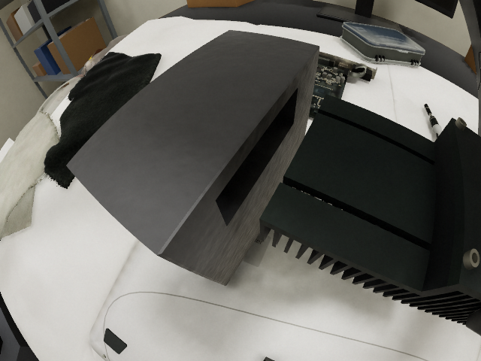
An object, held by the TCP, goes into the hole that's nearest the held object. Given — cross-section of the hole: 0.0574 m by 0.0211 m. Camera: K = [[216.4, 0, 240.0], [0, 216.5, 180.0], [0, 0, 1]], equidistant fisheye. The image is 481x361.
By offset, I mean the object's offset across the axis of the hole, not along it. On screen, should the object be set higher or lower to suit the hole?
lower

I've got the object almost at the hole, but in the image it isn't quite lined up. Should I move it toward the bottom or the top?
bottom

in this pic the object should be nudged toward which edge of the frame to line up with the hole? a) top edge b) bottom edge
b
